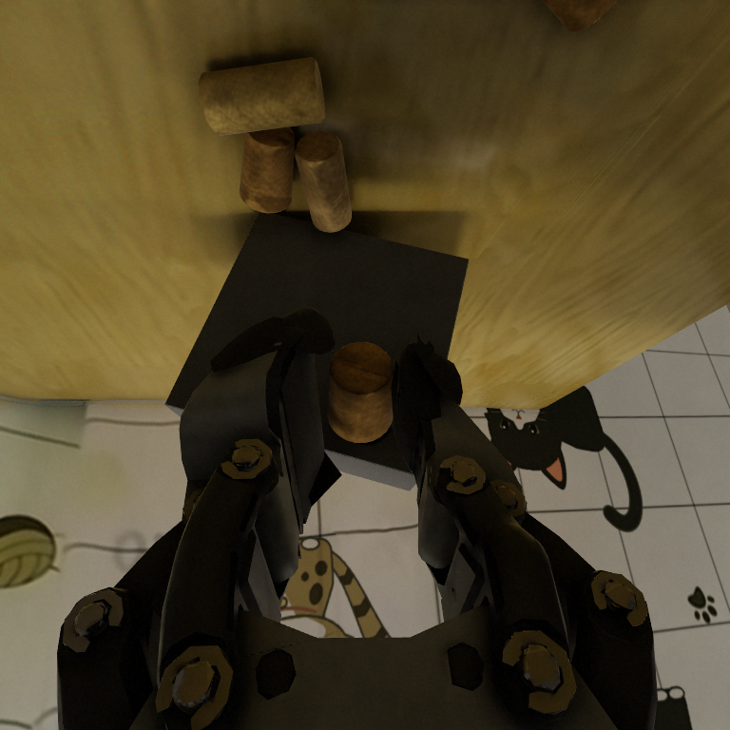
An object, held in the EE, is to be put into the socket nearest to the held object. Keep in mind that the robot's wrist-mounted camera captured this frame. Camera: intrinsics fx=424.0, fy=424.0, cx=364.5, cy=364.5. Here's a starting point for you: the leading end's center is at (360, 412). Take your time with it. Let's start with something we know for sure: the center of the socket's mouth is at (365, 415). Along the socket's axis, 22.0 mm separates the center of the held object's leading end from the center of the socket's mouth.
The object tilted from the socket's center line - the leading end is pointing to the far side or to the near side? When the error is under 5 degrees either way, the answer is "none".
Near side
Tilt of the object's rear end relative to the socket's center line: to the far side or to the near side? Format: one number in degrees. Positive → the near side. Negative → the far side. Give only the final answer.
-7.5
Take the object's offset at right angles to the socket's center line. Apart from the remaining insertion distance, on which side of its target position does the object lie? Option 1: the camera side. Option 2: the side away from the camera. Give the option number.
1
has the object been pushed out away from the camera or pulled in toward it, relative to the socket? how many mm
pulled in toward the camera, 6 mm
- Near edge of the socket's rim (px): (363, 444)
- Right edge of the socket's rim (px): (395, 416)
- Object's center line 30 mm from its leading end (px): (361, 367)
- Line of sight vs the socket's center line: 17.1 degrees
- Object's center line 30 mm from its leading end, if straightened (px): (361, 380)
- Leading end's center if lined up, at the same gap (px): (366, 396)
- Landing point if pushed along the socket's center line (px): (359, 429)
